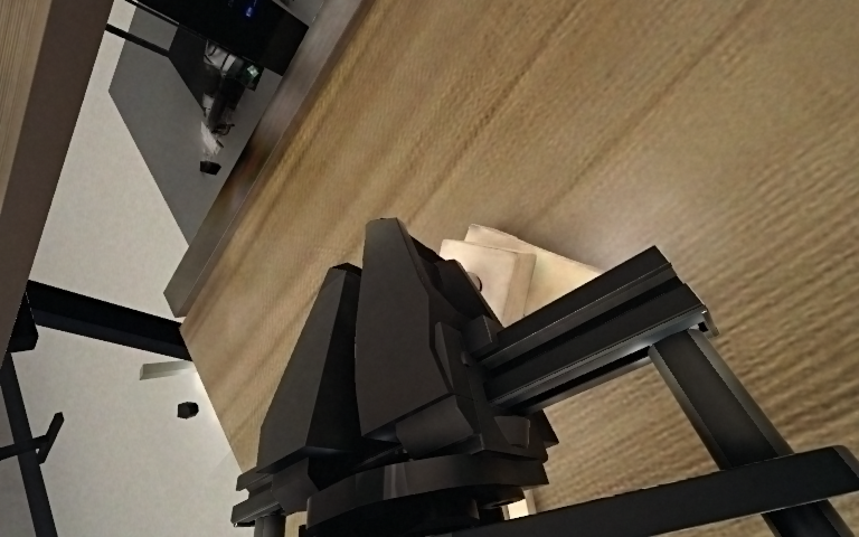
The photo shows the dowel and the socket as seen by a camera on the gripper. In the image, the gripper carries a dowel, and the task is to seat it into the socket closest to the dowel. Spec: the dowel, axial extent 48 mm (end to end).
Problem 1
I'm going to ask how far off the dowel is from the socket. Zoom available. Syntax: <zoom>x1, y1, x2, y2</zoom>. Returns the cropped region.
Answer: <zoom>410, 260, 530, 380</zoom>
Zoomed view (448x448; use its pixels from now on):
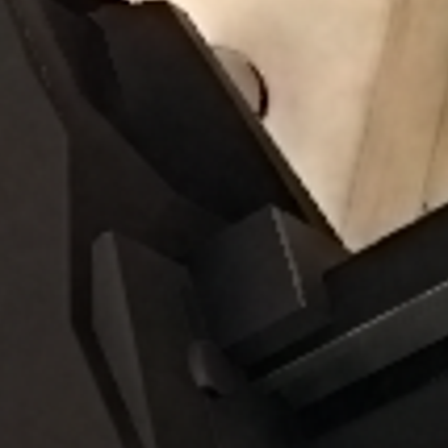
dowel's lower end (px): (216, 96)
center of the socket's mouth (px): (220, 98)
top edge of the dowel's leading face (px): (210, 48)
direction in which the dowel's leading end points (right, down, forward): [0.52, 0.05, 0.86]
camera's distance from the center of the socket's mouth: 13.0 cm
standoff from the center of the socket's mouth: 1.6 mm
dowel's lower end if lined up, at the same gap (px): (213, 99)
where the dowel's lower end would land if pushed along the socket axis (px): (223, 96)
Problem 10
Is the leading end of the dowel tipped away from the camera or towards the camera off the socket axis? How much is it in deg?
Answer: 0°
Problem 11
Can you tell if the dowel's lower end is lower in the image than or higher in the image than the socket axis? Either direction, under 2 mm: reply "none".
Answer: none
